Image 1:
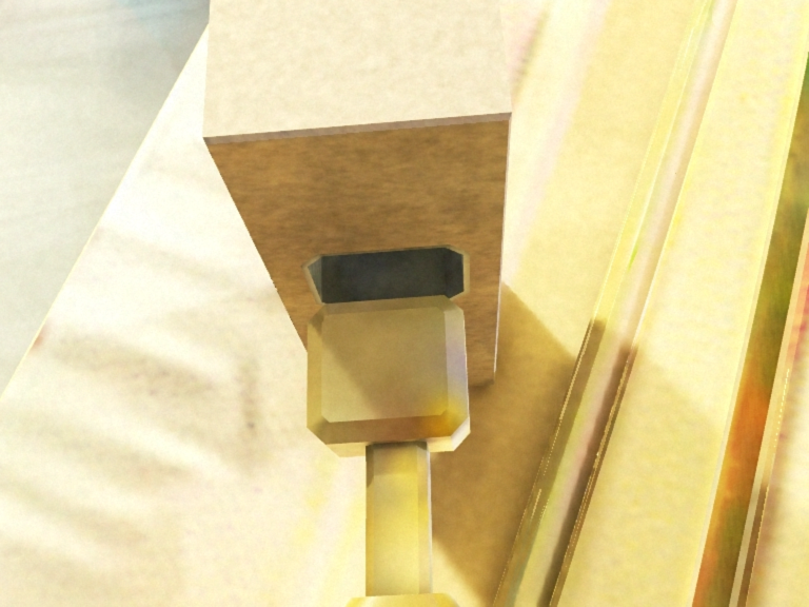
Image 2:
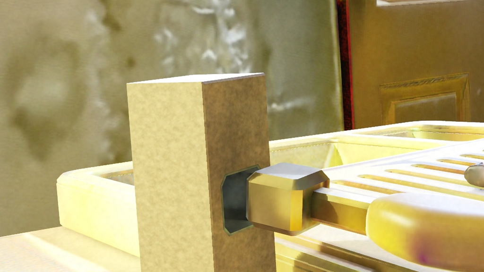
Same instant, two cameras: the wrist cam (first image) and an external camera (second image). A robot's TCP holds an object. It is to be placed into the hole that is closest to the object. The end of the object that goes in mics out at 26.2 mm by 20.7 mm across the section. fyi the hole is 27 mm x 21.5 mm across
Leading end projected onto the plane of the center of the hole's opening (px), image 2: (243, 191)
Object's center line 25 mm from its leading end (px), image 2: (320, 203)
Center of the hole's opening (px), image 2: (243, 199)
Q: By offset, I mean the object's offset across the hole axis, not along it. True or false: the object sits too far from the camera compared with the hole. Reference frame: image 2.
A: False
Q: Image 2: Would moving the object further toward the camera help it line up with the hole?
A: No
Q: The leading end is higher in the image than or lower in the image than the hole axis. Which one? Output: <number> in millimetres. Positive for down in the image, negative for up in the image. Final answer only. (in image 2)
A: -3.0
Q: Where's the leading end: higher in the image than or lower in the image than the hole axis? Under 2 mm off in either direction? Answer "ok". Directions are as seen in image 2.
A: Higher
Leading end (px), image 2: (261, 192)
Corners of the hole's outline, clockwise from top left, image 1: (304, 257), (462, 245), (464, 298), (323, 309)
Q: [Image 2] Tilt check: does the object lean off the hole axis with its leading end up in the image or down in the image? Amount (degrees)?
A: 6° up
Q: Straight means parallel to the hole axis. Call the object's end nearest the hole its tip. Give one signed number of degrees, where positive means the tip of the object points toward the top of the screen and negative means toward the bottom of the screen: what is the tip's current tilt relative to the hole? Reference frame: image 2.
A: 6
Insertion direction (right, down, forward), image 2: [-0.83, -0.02, 0.55]
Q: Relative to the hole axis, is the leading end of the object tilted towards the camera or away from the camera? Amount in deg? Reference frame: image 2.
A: 1° towards
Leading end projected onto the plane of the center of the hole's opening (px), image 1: (387, 271)
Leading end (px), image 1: (388, 312)
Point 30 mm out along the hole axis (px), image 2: (314, 204)
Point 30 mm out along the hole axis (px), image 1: (395, 441)
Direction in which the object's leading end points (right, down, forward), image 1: [-0.05, -0.95, 0.31]
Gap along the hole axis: 7.8 mm
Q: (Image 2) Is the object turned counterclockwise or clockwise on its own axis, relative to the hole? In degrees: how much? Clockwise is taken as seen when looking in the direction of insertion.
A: 1° counterclockwise
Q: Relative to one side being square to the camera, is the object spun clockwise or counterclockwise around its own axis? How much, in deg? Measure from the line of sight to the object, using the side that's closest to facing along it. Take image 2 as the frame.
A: 18° counterclockwise
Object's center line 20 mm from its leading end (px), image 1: (393, 426)
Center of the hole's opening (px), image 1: (388, 279)
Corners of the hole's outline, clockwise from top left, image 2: (221, 177), (261, 165), (264, 219), (225, 235)
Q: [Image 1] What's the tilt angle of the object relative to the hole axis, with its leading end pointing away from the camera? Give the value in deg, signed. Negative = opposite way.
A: -6
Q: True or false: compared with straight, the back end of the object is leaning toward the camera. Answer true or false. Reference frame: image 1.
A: false
